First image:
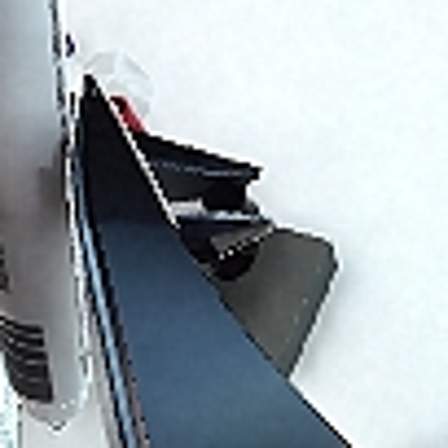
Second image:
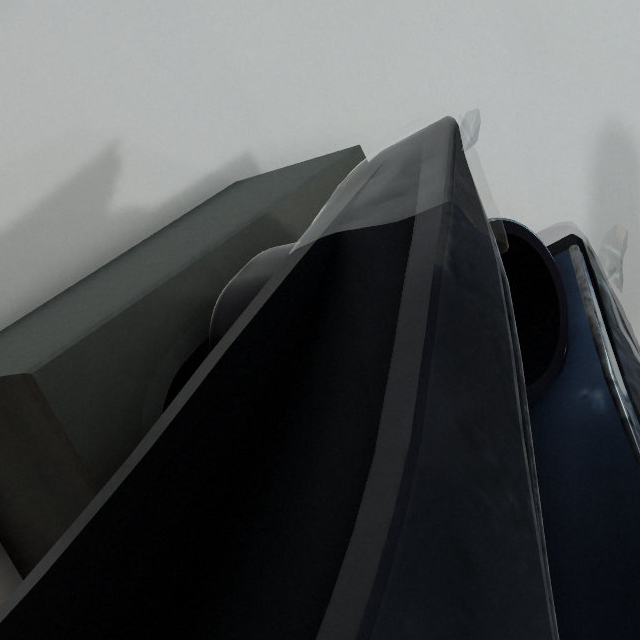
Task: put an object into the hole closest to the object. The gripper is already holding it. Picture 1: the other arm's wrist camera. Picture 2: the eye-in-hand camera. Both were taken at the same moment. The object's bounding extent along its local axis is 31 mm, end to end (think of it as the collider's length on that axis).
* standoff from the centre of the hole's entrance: 0.0068 m
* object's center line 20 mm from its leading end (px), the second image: (418, 313)

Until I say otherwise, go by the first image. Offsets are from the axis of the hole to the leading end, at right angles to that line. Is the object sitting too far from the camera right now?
Yes

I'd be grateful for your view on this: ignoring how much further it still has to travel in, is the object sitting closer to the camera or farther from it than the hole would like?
farther
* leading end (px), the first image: (244, 233)

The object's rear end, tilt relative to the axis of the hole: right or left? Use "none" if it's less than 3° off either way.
none
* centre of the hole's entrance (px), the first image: (232, 256)
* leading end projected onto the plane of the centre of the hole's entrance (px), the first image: (248, 240)
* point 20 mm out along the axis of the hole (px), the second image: (379, 408)
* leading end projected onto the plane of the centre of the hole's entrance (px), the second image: (230, 339)
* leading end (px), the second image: (272, 333)
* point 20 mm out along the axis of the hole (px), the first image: (220, 233)
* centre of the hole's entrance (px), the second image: (242, 418)
